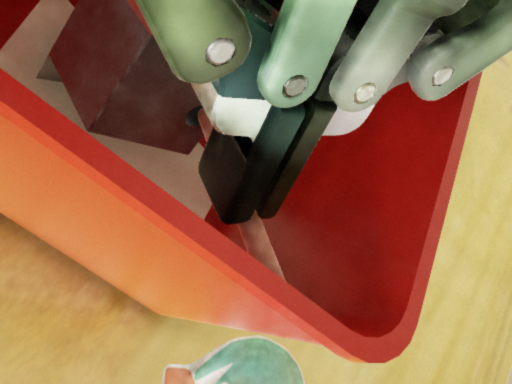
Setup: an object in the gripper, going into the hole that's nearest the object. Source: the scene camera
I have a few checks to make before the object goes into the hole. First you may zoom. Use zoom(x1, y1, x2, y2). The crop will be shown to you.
zoom(160, 50, 260, 150)
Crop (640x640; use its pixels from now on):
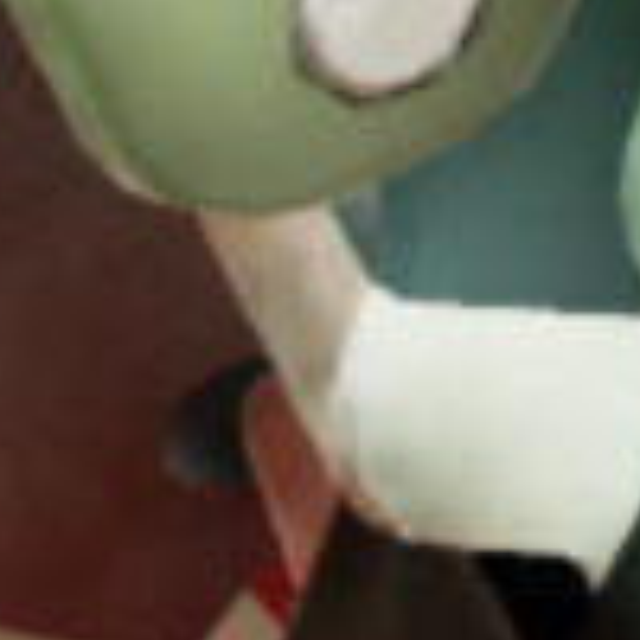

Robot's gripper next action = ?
Swing the object's rear end 11° right, pivoting on its leading end. Move the object 3.0 mm left and 2.7 mm farther from the camera. Then push it straight in.
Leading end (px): (294, 386)
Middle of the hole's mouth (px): (241, 424)
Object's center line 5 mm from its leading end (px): (326, 468)
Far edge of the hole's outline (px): (273, 469)
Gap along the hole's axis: 2.2 mm
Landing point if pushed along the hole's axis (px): (272, 355)
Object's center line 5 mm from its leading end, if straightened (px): (344, 457)
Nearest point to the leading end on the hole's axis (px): (262, 455)
